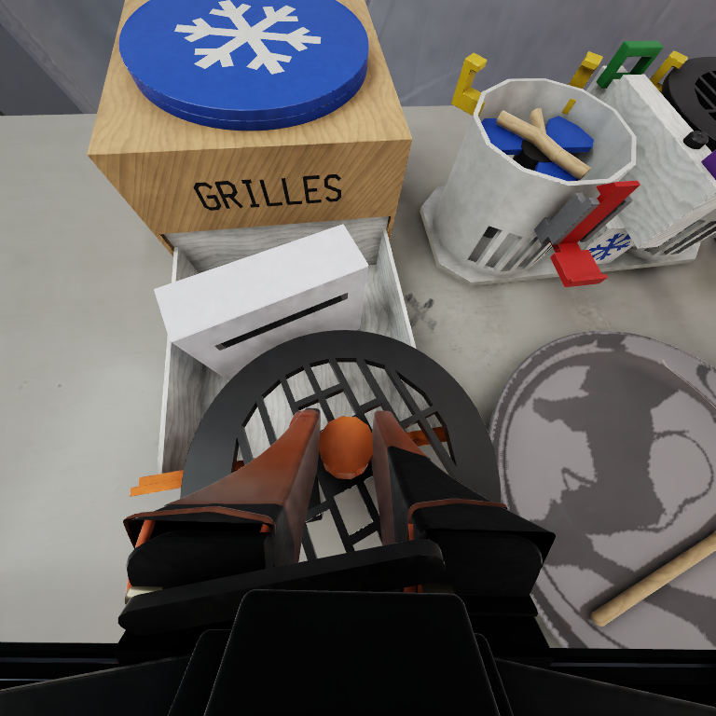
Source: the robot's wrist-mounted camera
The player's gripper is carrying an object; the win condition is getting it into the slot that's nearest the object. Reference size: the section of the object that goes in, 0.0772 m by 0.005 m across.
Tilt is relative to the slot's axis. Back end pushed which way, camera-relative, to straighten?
Away from the camera.
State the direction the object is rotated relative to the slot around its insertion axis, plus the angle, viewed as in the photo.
clockwise, 5°
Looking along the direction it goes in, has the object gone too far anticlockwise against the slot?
No
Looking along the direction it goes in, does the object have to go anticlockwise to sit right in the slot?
Yes
